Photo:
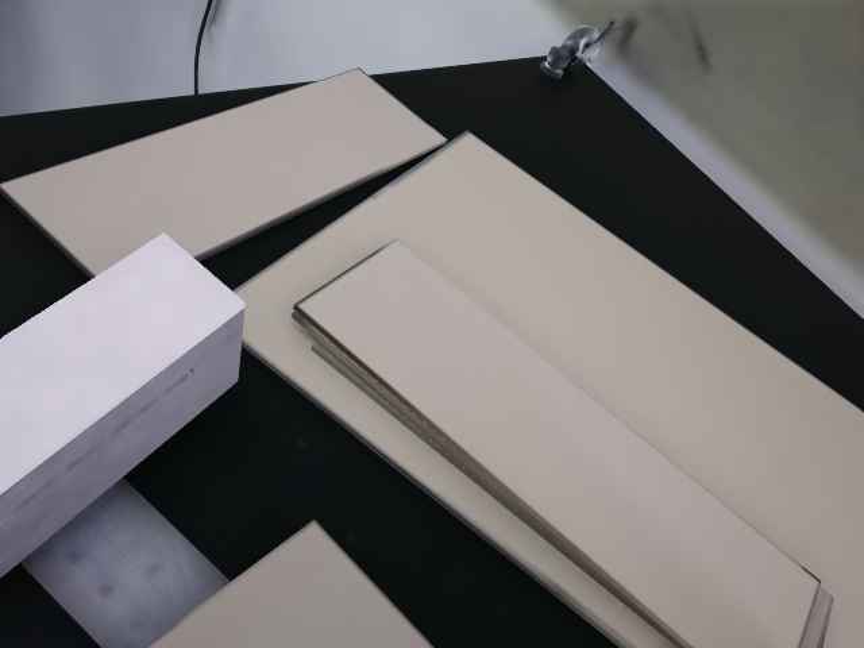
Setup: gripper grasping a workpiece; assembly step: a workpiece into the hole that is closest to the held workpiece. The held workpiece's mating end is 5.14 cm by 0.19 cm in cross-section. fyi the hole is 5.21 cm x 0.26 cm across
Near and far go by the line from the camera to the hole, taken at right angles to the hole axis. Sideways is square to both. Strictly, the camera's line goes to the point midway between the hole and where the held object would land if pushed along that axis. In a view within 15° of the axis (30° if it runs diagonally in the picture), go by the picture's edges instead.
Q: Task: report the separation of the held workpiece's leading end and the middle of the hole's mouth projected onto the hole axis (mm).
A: 36
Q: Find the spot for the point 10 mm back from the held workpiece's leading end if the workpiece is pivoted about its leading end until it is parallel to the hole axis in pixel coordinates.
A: (250, 635)
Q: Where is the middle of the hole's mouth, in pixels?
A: (88, 453)
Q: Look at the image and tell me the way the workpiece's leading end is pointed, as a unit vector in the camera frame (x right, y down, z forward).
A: [-0.71, -0.64, 0.30]
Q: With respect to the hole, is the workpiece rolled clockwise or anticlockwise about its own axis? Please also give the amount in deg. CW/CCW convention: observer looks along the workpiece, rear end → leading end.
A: 13 degrees clockwise
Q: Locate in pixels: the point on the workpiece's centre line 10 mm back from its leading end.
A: (246, 638)
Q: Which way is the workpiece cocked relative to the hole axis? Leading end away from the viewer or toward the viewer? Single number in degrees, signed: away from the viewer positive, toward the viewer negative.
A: 6
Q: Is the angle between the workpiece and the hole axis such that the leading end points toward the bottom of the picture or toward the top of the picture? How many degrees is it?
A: 5 degrees up
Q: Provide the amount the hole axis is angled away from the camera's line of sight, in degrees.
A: 68
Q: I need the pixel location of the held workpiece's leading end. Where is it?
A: (211, 597)
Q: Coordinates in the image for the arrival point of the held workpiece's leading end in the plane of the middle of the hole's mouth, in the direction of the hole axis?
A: (77, 467)
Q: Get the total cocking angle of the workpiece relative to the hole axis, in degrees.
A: 7
